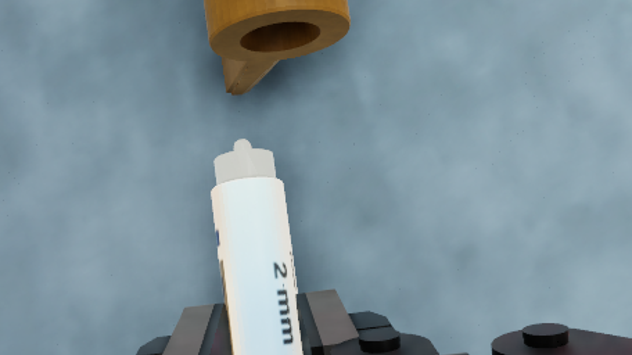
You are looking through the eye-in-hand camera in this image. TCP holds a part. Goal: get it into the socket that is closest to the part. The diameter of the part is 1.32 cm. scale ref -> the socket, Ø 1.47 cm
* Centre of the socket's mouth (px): [280, 37]
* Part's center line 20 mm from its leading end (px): [254, 246]
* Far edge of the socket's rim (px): [280, 51]
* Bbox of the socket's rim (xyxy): [240, 21, 320, 52]
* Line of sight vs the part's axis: 73 degrees
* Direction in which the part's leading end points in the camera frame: [-0.12, -0.98, 0.18]
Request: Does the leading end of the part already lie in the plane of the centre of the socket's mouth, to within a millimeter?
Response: No
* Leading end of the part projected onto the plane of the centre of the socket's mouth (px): [229, 52]
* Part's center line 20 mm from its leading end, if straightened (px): [256, 246]
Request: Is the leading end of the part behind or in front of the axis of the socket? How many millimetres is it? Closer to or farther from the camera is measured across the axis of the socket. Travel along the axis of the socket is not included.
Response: Behind, 4.4 mm
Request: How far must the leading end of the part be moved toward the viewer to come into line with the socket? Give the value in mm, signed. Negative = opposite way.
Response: 4.4
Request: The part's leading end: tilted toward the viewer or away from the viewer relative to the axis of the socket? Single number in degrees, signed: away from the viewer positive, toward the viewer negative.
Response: 4
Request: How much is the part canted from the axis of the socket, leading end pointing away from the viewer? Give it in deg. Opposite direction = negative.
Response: 4
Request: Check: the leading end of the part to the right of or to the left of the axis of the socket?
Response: Left
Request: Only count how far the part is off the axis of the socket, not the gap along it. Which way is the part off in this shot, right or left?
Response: It's off to the left.
